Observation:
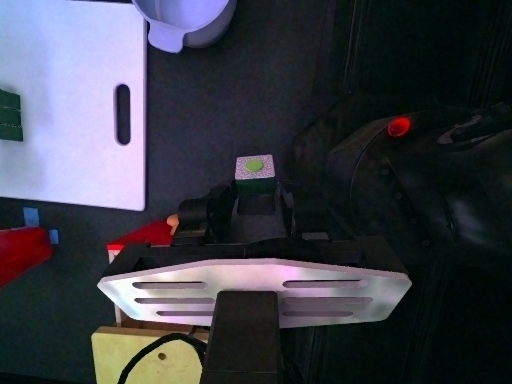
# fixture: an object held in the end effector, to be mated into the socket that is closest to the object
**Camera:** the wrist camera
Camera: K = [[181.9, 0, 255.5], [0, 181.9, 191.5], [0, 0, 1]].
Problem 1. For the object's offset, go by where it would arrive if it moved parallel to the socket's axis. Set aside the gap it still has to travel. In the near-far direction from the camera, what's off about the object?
It's too far from the camera.
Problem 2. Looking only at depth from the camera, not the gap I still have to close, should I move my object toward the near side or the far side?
Toward the near side.
